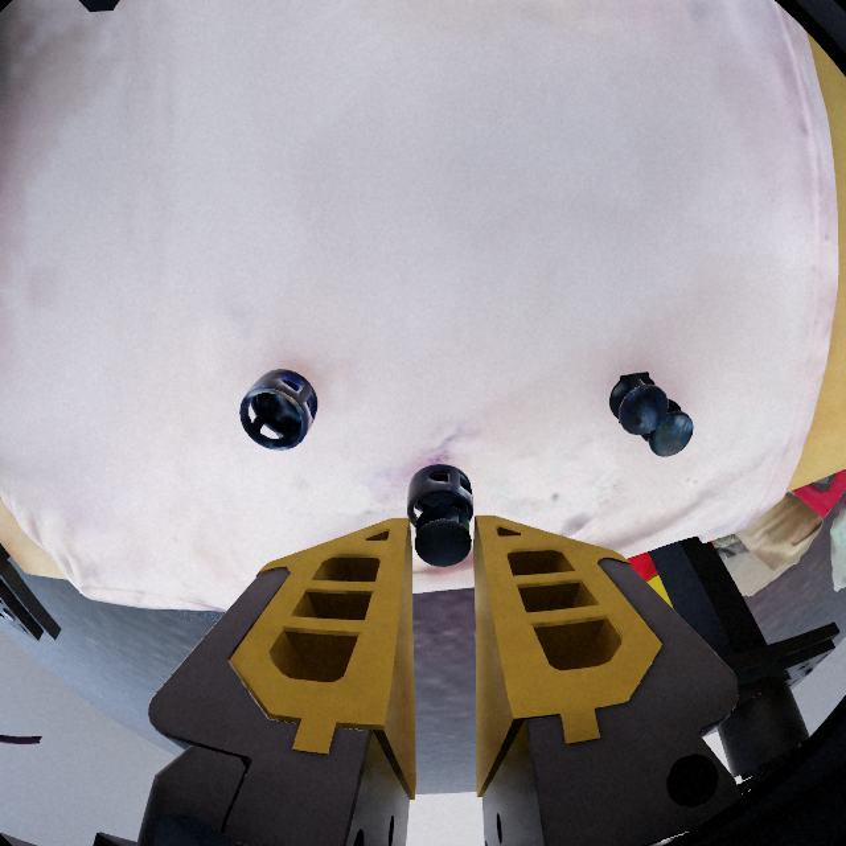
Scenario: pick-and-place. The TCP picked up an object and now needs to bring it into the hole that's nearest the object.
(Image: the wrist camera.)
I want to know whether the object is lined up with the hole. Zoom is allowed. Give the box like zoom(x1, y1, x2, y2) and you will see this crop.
zoom(380, 480, 520, 620)
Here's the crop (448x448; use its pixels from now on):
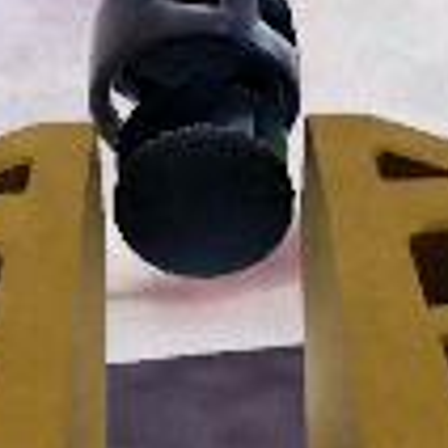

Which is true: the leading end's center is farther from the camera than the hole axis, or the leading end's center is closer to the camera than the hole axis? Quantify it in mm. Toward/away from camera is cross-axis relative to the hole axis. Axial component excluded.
farther, 3 mm

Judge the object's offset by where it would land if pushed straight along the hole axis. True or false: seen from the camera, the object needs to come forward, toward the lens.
True

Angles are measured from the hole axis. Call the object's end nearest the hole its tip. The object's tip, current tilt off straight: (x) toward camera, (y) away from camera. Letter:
y

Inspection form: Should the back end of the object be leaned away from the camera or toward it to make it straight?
The back end should be leaned 11° away from the camera.

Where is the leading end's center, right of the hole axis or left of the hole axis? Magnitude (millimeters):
0 mm

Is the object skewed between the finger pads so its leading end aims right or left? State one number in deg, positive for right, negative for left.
0

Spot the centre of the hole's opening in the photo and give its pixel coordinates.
(195, 111)

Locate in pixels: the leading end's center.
(201, 152)

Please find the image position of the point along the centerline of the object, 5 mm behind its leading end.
(203, 190)

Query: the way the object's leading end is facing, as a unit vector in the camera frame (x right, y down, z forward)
[0.02, -0.34, 0.94]

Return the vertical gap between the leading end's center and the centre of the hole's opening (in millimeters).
2 mm

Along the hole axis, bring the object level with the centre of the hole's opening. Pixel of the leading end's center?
(201, 135)

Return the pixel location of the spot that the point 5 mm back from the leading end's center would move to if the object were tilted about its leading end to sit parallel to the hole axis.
(202, 200)
